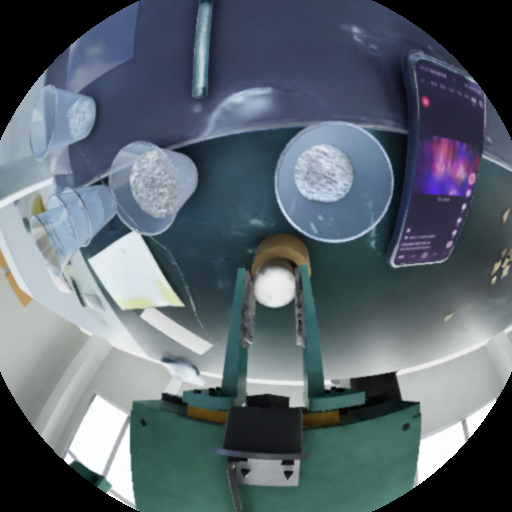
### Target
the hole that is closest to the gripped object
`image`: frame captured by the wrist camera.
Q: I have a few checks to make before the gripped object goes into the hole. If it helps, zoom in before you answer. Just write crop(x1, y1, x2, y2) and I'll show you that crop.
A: crop(240, 210, 340, 310)
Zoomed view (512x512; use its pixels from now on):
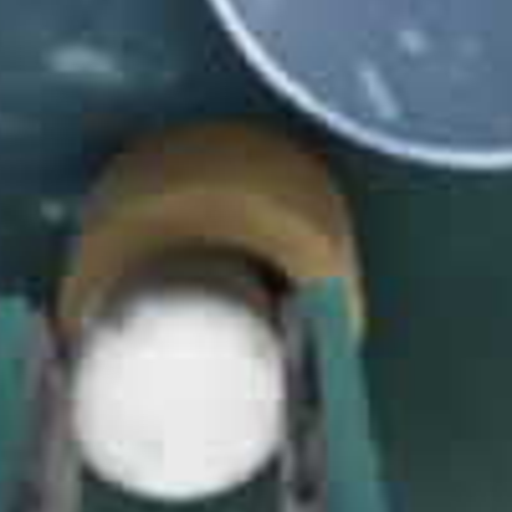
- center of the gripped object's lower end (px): (179, 332)
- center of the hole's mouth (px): (208, 326)
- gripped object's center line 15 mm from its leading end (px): (176, 378)
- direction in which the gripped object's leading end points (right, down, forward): [0.12, -0.31, 0.94]
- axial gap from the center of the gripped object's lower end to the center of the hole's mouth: 4.5 mm
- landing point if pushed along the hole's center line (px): (182, 315)
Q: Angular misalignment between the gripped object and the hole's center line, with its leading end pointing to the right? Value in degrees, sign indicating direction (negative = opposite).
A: -2
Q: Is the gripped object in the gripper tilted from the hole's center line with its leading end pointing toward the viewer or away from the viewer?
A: away
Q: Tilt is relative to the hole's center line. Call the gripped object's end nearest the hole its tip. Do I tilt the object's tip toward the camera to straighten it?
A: Yes.
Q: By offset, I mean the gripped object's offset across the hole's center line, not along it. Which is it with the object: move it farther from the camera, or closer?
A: Move it farther from the camera, 1.4 mm.
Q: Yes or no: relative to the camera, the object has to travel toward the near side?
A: No
